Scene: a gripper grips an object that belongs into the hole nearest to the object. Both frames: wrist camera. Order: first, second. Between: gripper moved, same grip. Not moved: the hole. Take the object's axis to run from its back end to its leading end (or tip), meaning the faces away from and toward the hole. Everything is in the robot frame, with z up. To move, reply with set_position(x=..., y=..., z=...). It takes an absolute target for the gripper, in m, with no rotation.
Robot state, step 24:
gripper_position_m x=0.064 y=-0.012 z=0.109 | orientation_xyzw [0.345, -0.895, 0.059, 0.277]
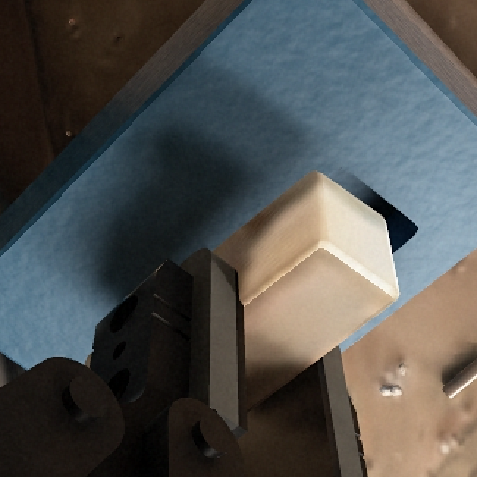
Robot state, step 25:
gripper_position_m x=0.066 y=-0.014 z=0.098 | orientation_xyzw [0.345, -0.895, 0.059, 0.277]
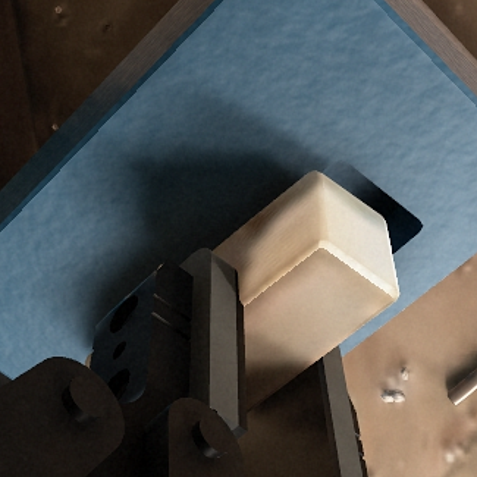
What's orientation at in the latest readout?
[0.345, -0.895, 0.059, 0.277]
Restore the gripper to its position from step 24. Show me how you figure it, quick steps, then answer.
Now at x=0.066 y=-0.014 z=0.098
Move by x=-0.002 y=0.002 z=0.011
x: 0.066 - 0.002 = 0.064
y: -0.014 + 0.002 = -0.012
z: 0.098 + 0.011 = 0.109
Answer: set_position(x=0.064, y=-0.012, z=0.109)
